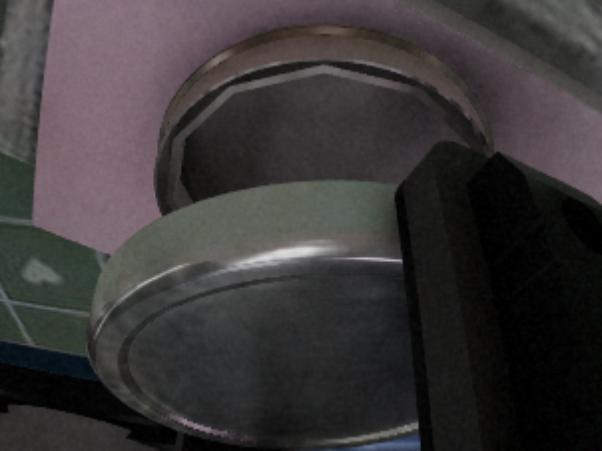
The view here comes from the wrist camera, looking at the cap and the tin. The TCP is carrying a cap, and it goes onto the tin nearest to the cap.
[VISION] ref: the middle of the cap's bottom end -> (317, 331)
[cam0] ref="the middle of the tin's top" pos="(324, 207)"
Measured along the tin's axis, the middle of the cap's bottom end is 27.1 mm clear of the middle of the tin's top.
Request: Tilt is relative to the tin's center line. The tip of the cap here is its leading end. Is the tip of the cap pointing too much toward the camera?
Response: Yes
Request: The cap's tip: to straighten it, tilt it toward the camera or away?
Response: Away, by 2.7°.
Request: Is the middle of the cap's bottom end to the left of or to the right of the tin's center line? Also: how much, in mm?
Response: 0 mm
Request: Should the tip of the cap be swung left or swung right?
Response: It should be swung right.
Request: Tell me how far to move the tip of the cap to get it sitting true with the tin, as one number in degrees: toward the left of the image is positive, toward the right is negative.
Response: -4.7°
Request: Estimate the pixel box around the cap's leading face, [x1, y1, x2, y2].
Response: [95, 178, 533, 410]
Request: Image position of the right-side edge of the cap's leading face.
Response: (524, 315)
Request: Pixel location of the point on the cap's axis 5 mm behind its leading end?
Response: (318, 360)
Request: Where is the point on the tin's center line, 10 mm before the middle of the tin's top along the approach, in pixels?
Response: (322, 249)
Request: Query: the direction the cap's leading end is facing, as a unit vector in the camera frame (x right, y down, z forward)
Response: [0.01, -0.64, 0.77]
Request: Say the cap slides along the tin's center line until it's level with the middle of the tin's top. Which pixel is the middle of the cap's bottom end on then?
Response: (322, 205)
